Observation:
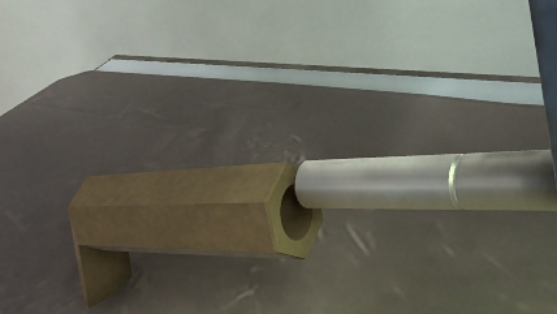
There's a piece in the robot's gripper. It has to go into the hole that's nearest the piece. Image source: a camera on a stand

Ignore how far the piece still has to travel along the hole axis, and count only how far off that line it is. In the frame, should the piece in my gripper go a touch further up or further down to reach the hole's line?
down
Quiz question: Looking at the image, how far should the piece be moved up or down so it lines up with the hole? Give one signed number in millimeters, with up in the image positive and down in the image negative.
-4.6 mm
